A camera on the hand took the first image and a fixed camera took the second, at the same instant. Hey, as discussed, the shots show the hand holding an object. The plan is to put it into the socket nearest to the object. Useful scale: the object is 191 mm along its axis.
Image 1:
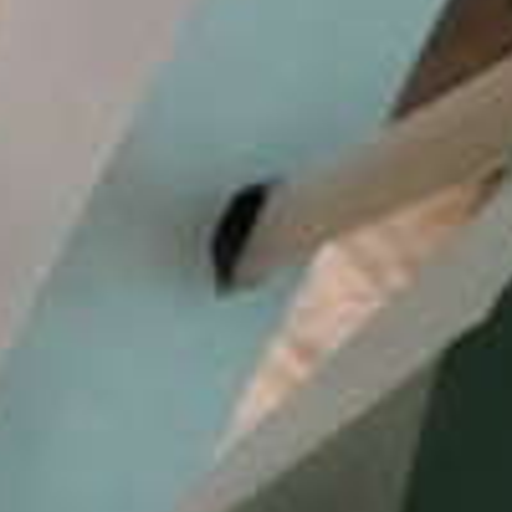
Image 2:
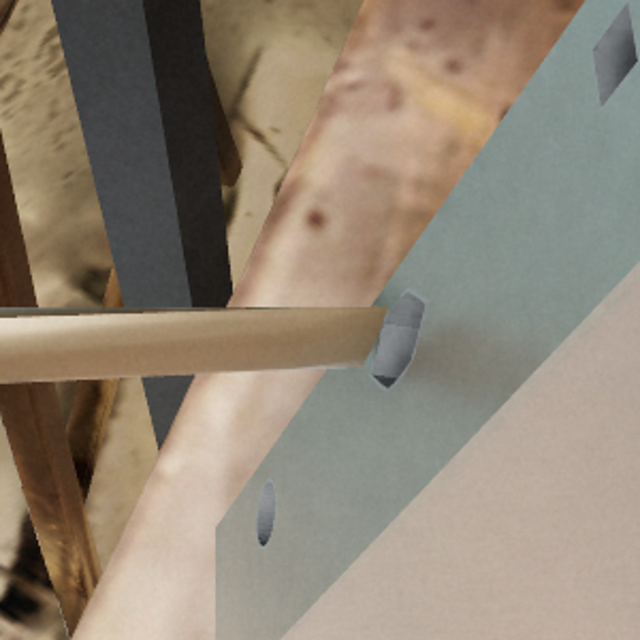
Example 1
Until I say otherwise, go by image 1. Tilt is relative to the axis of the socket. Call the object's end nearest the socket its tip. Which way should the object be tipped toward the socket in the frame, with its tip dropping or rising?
rising

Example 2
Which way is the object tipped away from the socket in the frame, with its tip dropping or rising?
dropping

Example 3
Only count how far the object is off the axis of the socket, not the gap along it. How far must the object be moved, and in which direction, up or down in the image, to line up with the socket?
0.7 mm up

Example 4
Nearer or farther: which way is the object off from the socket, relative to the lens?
Nearer

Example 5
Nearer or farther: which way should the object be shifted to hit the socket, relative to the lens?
Farther
